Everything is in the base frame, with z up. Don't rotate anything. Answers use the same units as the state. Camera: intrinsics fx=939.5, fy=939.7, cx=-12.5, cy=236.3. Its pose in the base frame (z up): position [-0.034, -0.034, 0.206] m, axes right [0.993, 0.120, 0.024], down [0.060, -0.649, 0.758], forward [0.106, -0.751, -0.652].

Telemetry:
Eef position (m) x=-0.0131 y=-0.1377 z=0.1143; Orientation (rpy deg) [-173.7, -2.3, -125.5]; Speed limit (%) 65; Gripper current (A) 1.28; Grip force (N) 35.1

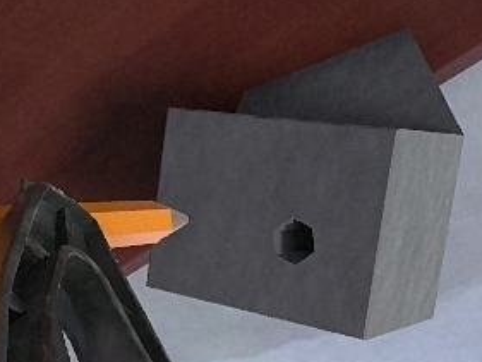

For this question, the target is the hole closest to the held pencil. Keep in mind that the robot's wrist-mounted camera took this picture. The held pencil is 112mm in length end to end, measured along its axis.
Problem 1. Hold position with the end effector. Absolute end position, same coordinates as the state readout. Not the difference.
x=-0.0131 y=-0.1377 z=0.1143
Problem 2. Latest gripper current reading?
1.28 A
